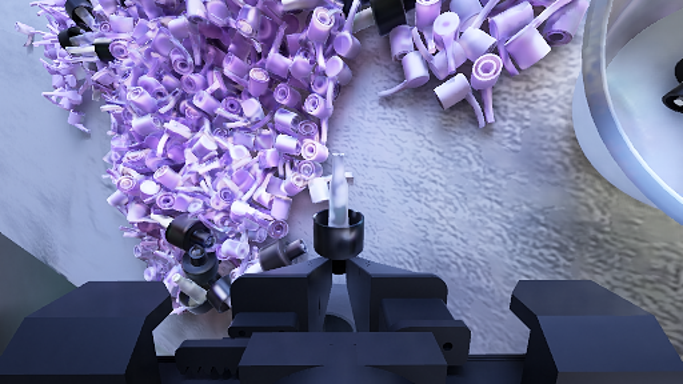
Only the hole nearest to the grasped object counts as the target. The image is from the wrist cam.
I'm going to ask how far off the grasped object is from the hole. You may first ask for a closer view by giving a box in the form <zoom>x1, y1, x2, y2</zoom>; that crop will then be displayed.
<zoom>170, 70, 470, 370</zoom>
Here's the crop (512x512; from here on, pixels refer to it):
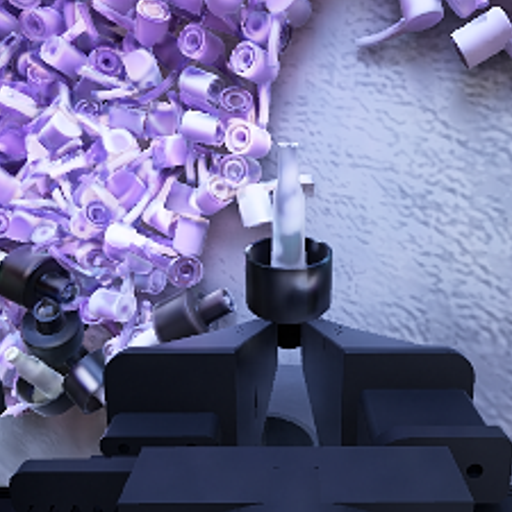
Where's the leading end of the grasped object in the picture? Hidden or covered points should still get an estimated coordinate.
(289, 338)
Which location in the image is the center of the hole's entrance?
(267, 441)
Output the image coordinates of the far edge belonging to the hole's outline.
(270, 416)
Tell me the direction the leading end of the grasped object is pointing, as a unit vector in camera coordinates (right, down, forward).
[0.00, 0.96, 0.29]
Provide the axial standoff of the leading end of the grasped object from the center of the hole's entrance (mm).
30.0
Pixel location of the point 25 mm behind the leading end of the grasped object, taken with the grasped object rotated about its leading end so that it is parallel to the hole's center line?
(296, 272)
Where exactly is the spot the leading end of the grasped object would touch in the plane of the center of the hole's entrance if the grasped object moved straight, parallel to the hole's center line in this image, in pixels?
(280, 416)
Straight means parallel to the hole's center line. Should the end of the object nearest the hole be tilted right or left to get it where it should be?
left
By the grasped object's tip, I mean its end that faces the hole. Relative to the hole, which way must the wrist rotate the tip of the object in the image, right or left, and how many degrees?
Left, 6 degrees
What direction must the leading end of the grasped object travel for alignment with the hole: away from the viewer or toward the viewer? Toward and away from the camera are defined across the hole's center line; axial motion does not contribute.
Toward
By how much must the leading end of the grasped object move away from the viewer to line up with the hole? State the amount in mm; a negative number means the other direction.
-16.5
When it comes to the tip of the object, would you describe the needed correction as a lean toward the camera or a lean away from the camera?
Toward
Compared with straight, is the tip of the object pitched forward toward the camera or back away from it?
The tip is pitched back away from the camera.
